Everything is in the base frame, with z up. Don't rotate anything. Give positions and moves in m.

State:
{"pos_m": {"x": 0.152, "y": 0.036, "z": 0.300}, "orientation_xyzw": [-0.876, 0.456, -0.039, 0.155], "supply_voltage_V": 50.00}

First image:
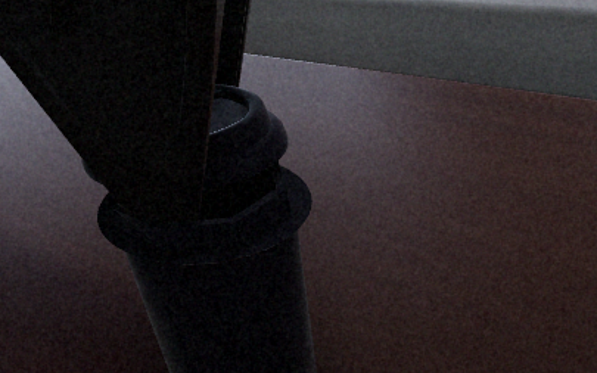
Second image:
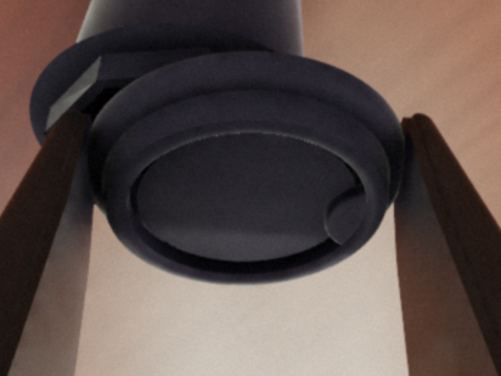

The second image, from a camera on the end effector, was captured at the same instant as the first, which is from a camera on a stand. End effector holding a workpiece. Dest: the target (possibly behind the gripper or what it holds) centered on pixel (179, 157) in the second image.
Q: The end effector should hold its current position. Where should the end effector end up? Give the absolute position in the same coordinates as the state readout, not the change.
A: {"x": 0.152, "y": 0.036, "z": 0.300}
